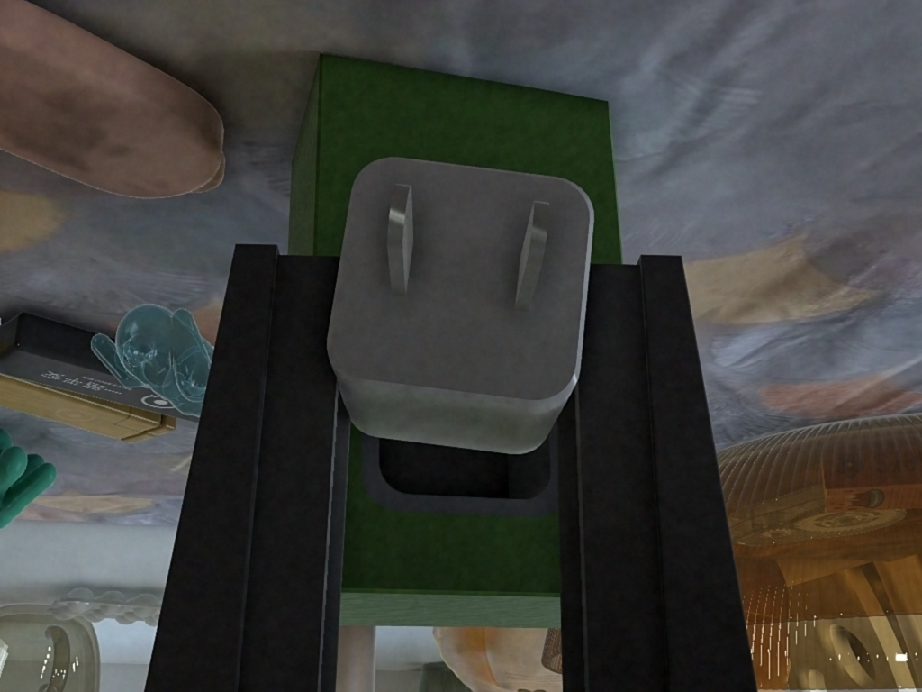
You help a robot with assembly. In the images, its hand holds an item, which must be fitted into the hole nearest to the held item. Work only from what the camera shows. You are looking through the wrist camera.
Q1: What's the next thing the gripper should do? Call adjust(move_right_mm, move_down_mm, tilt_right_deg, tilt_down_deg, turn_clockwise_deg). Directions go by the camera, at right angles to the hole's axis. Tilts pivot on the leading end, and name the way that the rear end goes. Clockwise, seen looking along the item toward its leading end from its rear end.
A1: adjust(8.8, -0.5, 14, -6, -7)
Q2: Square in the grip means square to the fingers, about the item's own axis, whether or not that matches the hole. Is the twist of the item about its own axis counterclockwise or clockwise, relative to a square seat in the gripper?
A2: Clockwise
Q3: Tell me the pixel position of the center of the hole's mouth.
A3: [465, 412]
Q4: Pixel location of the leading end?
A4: [456, 349]
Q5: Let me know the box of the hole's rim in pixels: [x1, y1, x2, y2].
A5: [378, 325, 552, 500]
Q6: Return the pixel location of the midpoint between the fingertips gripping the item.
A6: [456, 309]
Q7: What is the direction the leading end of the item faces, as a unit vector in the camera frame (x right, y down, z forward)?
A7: [-0.03, 0.28, 0.96]
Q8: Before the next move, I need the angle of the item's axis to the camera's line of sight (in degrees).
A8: 16.1°
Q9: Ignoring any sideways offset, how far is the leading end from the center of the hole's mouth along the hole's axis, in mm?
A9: 25.9 mm
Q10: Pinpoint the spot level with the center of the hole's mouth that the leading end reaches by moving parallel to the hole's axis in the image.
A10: [410, 410]
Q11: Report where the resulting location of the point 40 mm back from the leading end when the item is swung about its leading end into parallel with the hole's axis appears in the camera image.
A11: [568, 202]
